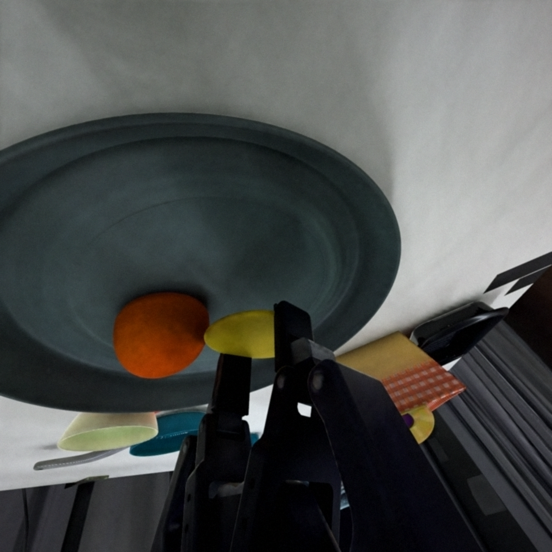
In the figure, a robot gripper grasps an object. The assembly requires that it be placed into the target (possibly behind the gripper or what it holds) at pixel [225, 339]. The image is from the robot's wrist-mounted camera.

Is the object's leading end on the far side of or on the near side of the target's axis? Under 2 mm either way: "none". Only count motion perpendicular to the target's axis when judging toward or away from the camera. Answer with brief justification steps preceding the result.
Leading end at [262, 334], target at [225, 339]
Gap along the axis ≈ 9.9 mm
Pushed straight in, it lands at [258, 321]
Its miss has a component of 9.2 px to the near side
Scale that way ≈ 0.78 px/mm
Offset = 9.2 / 0.78 = 11.8 mm
Final answer: near side
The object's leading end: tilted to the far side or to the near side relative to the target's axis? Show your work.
Leading end at [262, 334]
10 mm back along its center line: [264, 350]
If it were straight, that would be at [266, 349]
The difference has a component of 0.4 px to the far side
At about 0.75 px/mm, that's 0.4 / 0.75 = 0.5 mm
Its tail end leans asin(0.5 / 10) = 3° that way, so its leading end points to the near side
Final answer: near side
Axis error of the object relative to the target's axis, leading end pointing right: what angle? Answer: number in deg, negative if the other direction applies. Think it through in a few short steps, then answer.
Leading end at [262, 334]
10 mm back along its center line: [264, 350]
If it were straight, that would be at [266, 349]
The difference has a component of 2.8 px left
At about 1.7 px/mm, that's 2.8 / 1.7 = 1.6 mm
Its tail end leans asin(1.6 / 10) = 9° that way, so its leading end points right
Final answer: 9
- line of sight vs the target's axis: 61°
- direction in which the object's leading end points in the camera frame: [-0.12, -0.76, 0.63]
